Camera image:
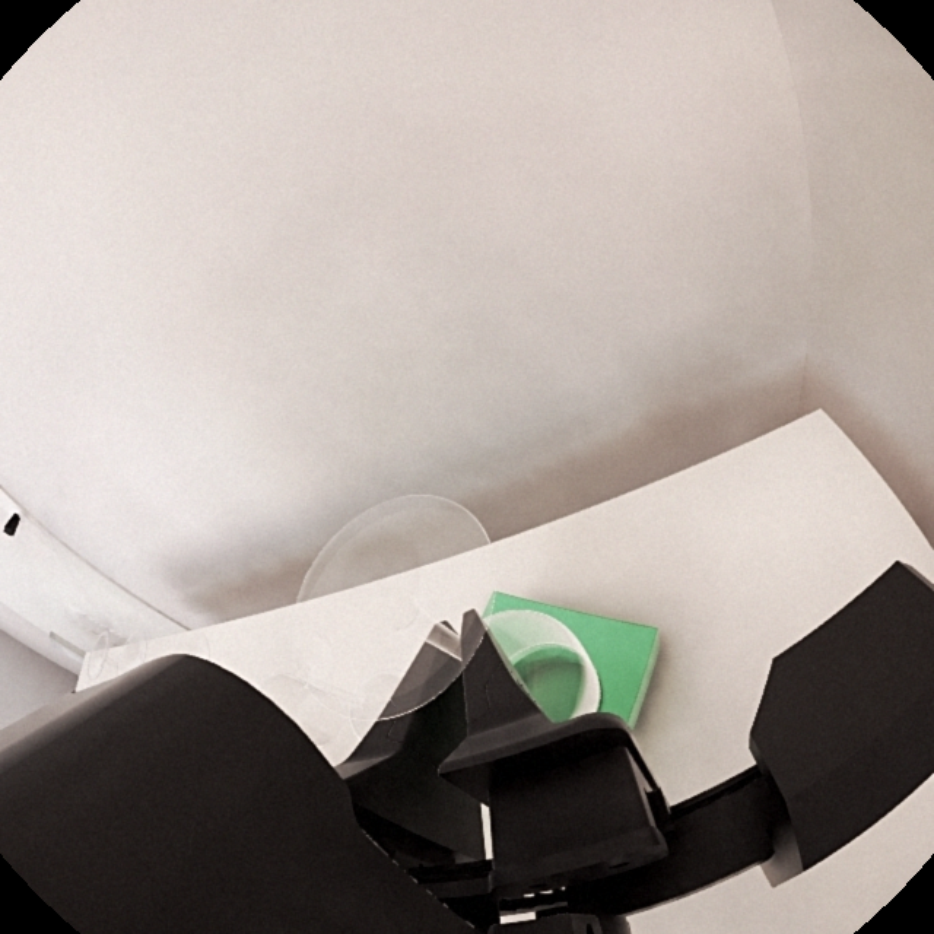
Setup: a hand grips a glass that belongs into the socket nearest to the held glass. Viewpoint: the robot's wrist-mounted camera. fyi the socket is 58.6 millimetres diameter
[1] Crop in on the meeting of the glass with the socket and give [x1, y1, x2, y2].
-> [330, 540, 670, 880]
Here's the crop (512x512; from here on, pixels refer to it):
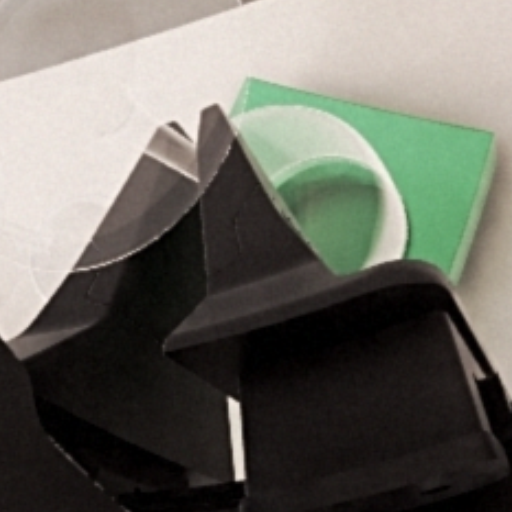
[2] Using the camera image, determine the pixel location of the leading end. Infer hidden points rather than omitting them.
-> [323, 235]
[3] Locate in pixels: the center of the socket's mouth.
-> [328, 239]
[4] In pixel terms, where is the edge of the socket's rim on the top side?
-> [322, 164]
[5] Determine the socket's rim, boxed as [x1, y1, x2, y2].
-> [252, 162, 410, 318]
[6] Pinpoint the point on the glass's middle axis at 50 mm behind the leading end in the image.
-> [270, 205]
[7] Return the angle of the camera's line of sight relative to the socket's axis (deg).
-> 17°
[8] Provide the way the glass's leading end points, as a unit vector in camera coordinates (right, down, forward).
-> [0.43, 0.61, 0.67]
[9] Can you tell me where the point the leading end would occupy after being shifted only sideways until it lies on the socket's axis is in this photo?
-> [310, 227]
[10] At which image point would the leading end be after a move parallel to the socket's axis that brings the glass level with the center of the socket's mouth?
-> [341, 245]
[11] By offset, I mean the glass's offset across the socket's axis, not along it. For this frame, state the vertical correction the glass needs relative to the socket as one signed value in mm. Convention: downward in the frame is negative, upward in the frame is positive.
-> +3 mm
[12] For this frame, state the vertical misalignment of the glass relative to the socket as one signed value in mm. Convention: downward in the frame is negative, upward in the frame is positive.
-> -3 mm
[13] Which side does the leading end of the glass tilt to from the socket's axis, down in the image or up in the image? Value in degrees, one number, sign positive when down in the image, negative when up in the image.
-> -1
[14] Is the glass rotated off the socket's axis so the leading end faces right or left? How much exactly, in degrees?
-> Right, 1°
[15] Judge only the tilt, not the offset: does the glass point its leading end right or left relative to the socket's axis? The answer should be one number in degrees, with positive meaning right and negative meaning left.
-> 1
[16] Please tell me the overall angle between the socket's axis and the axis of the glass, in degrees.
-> 1°
